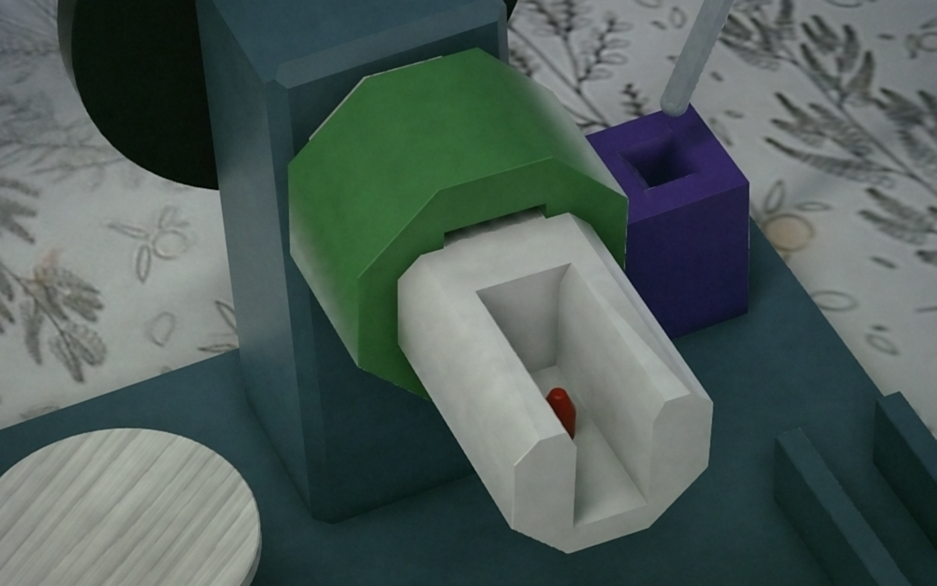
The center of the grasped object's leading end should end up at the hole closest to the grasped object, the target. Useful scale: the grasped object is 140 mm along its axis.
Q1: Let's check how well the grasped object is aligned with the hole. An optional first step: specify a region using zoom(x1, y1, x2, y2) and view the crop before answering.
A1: zoom(490, 0, 750, 260)
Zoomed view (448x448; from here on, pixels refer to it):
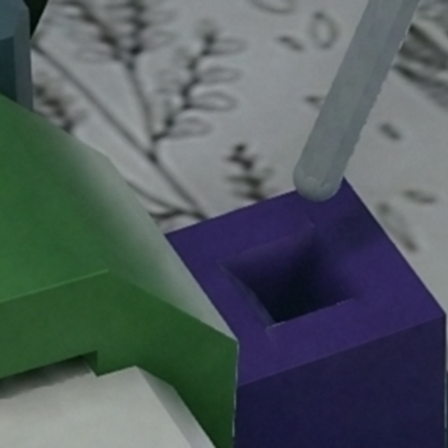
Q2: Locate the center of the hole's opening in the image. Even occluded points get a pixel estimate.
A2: (289, 277)
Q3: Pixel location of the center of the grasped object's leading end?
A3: (308, 196)
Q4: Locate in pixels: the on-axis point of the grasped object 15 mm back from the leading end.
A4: (358, 83)
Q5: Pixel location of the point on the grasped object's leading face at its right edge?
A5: (328, 203)
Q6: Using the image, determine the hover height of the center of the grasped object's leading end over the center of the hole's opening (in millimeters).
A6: 12
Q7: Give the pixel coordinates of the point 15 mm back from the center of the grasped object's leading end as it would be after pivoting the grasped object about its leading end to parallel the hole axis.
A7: (307, 92)
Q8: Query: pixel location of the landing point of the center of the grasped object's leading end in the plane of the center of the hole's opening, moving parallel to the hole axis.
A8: (308, 279)
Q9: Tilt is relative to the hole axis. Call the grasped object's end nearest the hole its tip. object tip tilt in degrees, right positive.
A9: -21.5
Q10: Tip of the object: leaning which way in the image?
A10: Left
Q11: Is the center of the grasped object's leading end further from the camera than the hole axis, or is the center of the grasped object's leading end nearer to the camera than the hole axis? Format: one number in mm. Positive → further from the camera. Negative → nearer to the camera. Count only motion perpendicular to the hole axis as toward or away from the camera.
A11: 0
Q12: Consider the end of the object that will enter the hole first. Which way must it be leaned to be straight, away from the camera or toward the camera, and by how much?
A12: Away from the camera, 12.1°
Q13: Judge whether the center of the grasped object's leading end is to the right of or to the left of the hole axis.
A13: Right
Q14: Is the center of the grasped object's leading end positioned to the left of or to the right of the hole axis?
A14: Right
